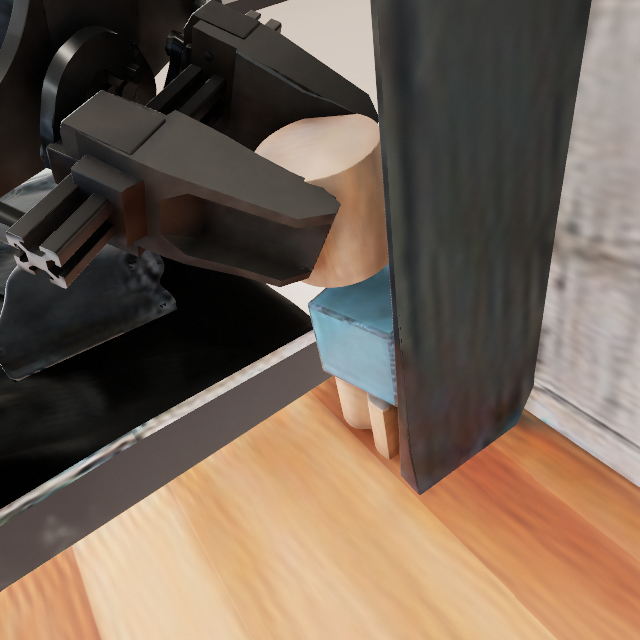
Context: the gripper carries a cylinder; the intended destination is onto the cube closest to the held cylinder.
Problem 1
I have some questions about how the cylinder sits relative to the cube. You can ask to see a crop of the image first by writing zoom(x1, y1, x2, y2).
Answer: zoom(200, 90, 520, 410)
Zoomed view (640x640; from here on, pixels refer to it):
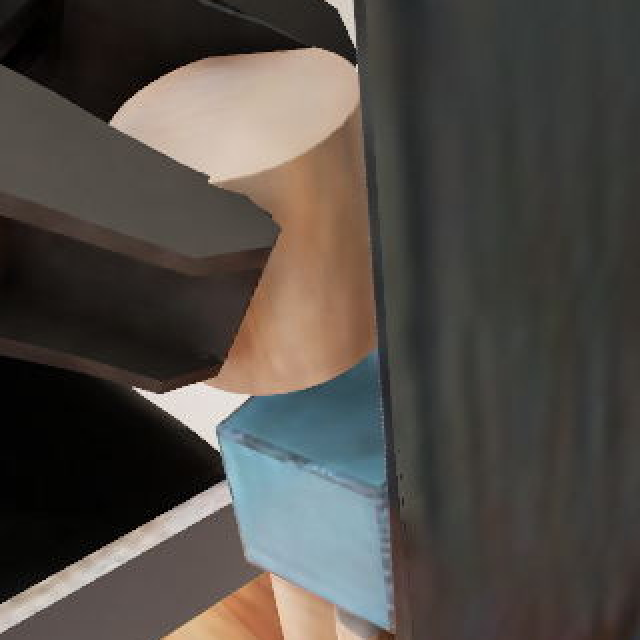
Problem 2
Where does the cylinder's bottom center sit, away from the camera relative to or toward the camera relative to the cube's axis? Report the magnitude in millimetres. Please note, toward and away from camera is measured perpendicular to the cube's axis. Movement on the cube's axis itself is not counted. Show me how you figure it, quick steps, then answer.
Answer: Bottom at (282, 318), cube at (356, 397)
Gap along the axis ≈ 16.7 mm
Pushed straight on, it lands at (299, 418)
Its miss has a component of 11.6 px toward the camera
Scale that way ≈ 4.36 px/mm
Offset = 11.6 / 4.36 = 2.7 mm
Answer: 2.7 mm toward
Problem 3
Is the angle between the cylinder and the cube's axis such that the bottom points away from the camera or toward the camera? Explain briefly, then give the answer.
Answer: Bottom at (282, 318)
20 mm back along its center line: (249, 185)
If it were straight, that would be at (258, 176)
The difference has a component of 6.7 px toward the camera
At about 3.78 px/mm, that's 6.7 / 3.78 = 1.8 mm
Its tail end leans asin(1.8 / 20) = 5° that way, so its bottom points away from the camera
Answer: Away
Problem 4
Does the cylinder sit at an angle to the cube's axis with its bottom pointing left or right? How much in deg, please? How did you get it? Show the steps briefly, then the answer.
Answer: Bottom at (282, 318)
20 mm back along its center line: (249, 185)
If it were straight, that would be at (258, 176)
The difference has a component of 10.4 px left
At about 8.55 px/mm, that's 10.4 / 8.55 = 1.2 mm
Its tail end leans asin(1.2 / 20) = 3° that way, so its bottom points right
Answer: 3° right
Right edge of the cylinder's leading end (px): (394, 295)
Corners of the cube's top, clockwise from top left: (208, 426), (333, 317), (505, 369), (384, 498)
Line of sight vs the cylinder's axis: 52°
